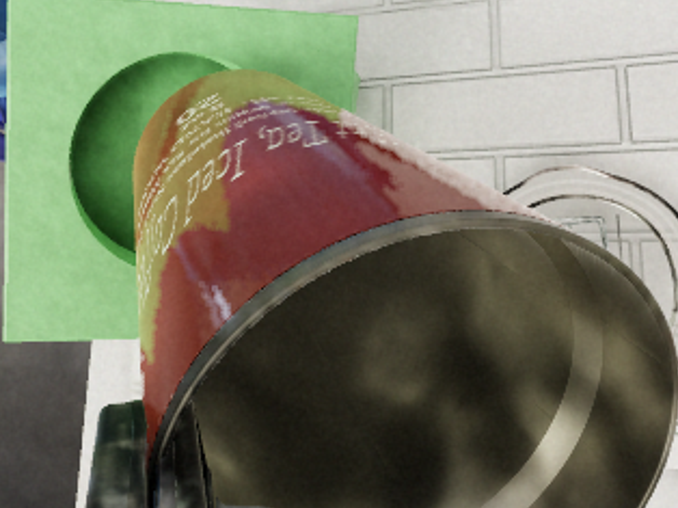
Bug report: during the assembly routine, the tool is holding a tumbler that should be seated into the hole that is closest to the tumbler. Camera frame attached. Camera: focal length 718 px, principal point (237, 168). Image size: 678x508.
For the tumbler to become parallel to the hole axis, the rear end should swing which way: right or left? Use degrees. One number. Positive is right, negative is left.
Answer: -1
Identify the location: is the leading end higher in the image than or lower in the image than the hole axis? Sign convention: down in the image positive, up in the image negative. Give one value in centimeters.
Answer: 0.09
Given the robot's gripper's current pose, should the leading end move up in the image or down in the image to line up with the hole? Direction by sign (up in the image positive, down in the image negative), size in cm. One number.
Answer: 0.09
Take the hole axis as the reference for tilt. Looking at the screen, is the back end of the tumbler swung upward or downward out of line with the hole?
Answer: downward
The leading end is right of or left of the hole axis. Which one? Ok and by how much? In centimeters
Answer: 1.66 cm right
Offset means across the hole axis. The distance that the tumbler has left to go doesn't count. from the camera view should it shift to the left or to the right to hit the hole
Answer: to the left
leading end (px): (236, 170)
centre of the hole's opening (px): (184, 166)
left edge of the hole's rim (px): (68, 169)
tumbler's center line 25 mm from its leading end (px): (254, 197)
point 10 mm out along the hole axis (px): (188, 170)
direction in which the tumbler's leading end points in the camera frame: [-0.21, -0.33, 0.92]
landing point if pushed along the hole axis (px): (232, 167)
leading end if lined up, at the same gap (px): (187, 169)
